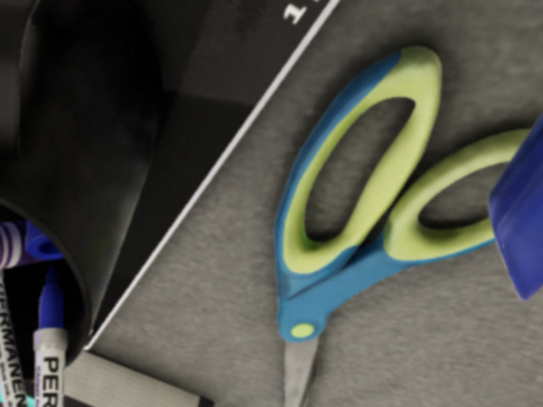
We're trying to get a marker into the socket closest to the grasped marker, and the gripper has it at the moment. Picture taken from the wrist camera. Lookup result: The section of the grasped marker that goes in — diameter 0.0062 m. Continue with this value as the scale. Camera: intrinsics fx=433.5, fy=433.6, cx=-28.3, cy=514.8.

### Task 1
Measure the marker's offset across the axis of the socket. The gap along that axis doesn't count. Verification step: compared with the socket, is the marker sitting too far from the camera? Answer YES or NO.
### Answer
NO

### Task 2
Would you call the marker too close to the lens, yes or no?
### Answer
Yes
